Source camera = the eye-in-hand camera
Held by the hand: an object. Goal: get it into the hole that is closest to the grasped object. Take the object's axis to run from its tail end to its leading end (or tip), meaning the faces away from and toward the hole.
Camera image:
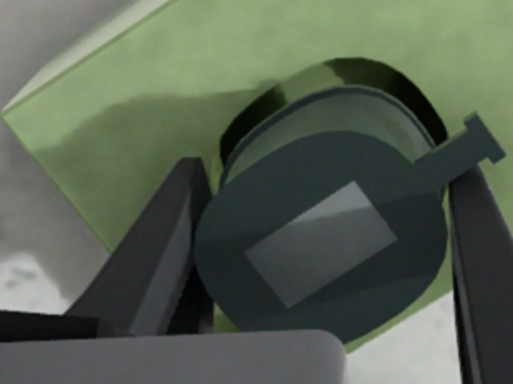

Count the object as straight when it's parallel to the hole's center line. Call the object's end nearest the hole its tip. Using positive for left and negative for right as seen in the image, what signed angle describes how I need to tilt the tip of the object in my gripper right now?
3°
